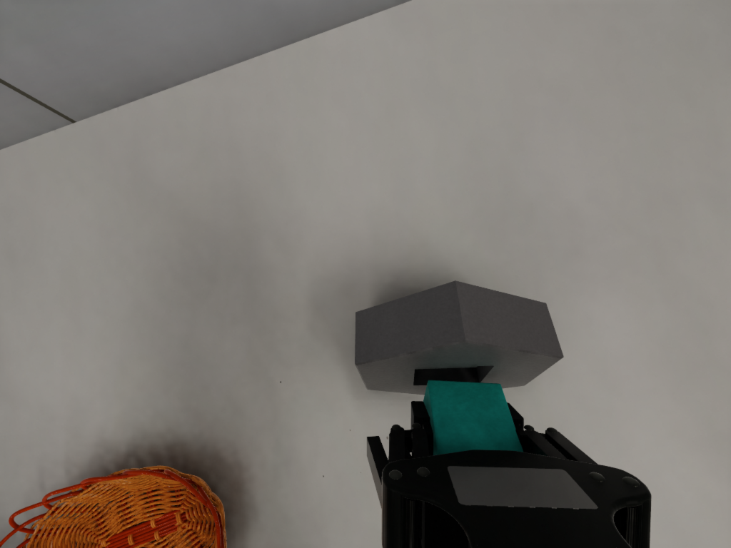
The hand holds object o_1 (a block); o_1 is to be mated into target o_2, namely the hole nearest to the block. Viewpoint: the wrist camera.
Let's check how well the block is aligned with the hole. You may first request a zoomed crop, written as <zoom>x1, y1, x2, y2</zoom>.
<zoom>370, 340, 540, 510</zoom>
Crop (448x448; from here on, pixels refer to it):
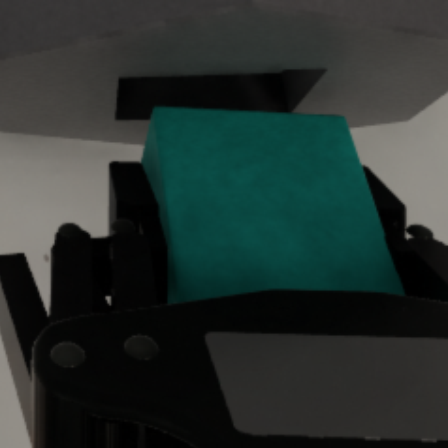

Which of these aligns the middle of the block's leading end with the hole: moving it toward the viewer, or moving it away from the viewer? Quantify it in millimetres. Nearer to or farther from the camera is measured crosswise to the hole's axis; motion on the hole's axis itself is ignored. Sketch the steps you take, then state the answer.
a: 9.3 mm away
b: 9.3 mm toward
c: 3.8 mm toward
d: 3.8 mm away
Leading end at [230, 162], hole at [210, 97]
Gap along the axis ≈ 12.3 mm
Pushed straight in, it lands at [222, 106]
Its miss has a component of 9.9 px away from the viewer
Scale that way ≈ 1.07 px/mm
Offset = 9.9 / 1.07 = 9.3 mm
=> b

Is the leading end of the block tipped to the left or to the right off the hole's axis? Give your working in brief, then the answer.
Leading end at [230, 162]
20 mm back along its center line: [249, 252]
If it were straight, that would be at [245, 263]
The difference has a component of 5.0 px to the right
At about 5.01 px/mm, that's 5.0 / 5.01 = 1.0 mm
Its rear end leans asin(1.0 / 20) = 3° that way, so its leading end points to the left
=> left

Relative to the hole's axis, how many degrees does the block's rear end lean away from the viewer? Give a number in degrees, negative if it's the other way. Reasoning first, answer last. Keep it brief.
If it were straight, the block would be seen about 80° from end-on
It's seen about 59° from end-on
Its rear end leans 80 - 59 = 21° toward the viewer, so its leading end points away from the viewer
=> -21

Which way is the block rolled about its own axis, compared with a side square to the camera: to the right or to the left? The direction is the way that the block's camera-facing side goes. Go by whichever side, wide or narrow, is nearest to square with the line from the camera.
right

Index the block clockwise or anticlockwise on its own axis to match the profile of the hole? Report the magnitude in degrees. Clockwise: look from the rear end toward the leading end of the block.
anticlockwise, 7°

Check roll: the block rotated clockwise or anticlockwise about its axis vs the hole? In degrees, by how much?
clockwise, 7°

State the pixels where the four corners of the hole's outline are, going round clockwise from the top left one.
[118, 74], [328, 68], [288, 116], [114, 120]

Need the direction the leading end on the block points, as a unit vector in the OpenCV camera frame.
[0.04, -0.60, 0.80]

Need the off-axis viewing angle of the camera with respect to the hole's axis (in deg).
77°
